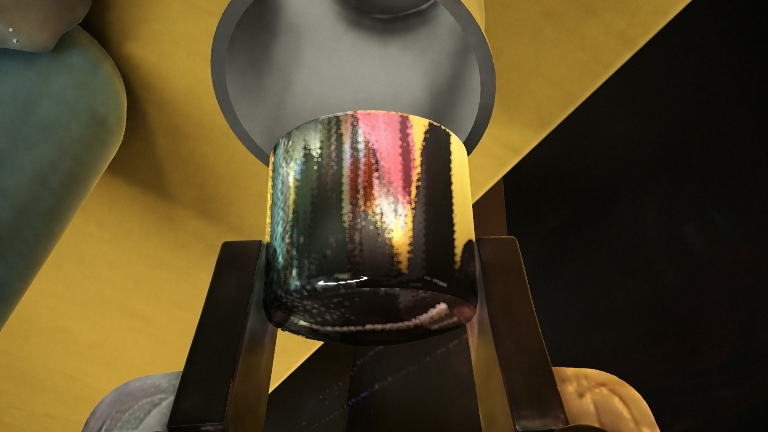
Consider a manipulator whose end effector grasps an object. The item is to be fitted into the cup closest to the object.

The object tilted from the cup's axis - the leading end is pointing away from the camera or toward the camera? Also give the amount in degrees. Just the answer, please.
Toward, 20°

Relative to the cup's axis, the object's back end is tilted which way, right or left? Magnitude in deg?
Right, 10°

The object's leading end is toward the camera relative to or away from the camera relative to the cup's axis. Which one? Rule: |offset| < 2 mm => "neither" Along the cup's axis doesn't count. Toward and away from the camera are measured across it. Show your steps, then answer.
Leading end at (369, 162), cup at (352, 92)
Gap along the axis ≈ 15.6 mm
Pushed straight in, it lands at (376, 116)
Its miss has a component of 18.2 px away from the camera
Scale that way ≈ 4.07 px/mm
Offset = 18.2 / 4.07 = 4.5 mm
Answer: Away
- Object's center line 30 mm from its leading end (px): (371, 315)
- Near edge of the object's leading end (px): (389, 107)
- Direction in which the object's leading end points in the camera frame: [-0.02, -0.91, 0.42]
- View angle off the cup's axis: 33°
